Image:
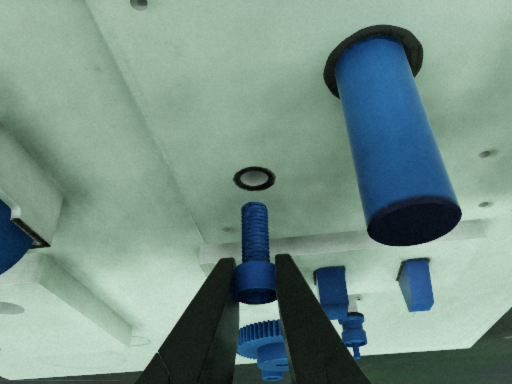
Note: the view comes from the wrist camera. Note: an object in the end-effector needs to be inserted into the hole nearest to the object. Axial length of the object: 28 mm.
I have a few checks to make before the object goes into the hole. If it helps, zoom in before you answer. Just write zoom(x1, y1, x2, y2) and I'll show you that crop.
zoom(190, 170, 360, 340)
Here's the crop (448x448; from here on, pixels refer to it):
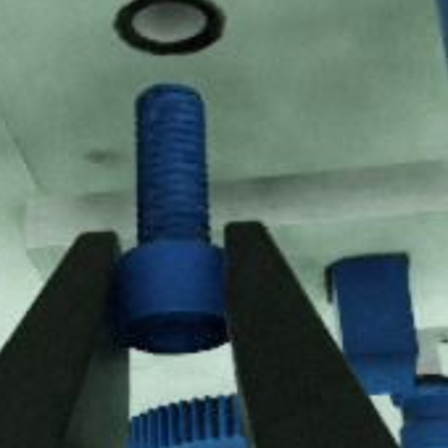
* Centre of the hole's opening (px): [169, 25]
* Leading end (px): [169, 102]
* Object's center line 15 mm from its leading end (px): [173, 220]
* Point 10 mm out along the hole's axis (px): [172, 97]
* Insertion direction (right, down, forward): [-0.04, -0.82, 0.57]
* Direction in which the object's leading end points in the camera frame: [-0.03, -0.82, 0.57]
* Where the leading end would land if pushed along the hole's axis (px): [167, 44]
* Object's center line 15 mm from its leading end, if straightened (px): [174, 220]

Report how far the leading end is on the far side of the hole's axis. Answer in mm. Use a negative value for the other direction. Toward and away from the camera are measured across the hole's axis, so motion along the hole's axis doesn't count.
3.9

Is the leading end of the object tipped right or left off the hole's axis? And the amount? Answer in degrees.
0°
